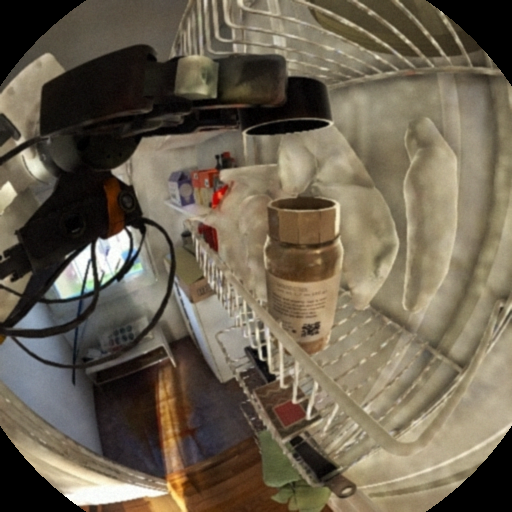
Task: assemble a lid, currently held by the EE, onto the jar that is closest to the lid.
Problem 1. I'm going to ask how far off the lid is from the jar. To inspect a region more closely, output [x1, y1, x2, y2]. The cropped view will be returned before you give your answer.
[200, 60, 400, 260]
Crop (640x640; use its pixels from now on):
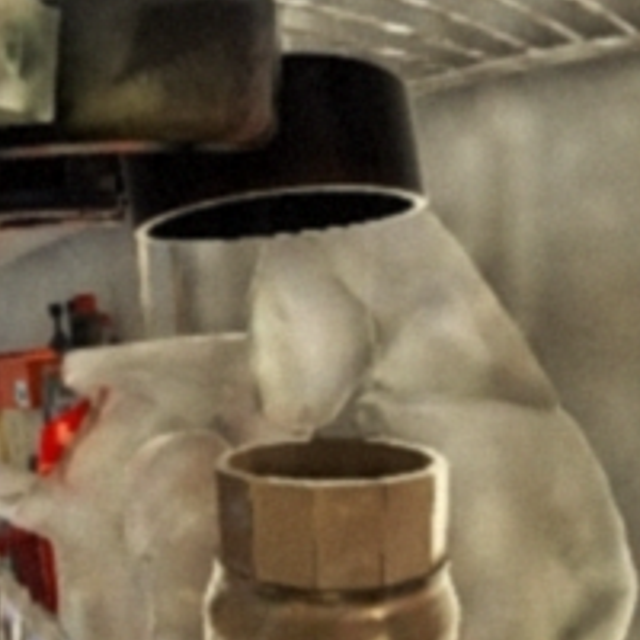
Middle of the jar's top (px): (330, 455)
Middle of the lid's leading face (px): (280, 217)
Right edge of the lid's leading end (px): (427, 207)
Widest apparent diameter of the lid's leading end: 296 px
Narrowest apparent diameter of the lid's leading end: 47 px
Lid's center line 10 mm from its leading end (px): (270, 156)
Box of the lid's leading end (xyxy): [133, 186, 428, 243]
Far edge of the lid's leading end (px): (285, 235)
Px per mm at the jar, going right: 6.0
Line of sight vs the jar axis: 78 degrees
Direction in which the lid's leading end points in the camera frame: [0.15, 0.90, 0.41]
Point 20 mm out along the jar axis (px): (326, 335)
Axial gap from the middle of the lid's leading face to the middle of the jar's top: 39 mm
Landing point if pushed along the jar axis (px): (293, 462)

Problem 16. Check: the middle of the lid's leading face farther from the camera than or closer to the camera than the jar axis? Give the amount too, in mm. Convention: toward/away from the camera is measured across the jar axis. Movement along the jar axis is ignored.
Unclear from this view: somewhere between 9 mm closer and 2 mm farther. A closer look or another angle would help.

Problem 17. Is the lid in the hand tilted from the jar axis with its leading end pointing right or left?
Right

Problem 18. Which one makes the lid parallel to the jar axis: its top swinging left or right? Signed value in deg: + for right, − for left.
+4

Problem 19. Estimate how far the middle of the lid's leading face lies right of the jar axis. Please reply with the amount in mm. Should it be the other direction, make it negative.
-6

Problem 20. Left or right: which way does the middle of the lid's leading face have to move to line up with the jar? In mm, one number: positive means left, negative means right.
-6
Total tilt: 4 degrees
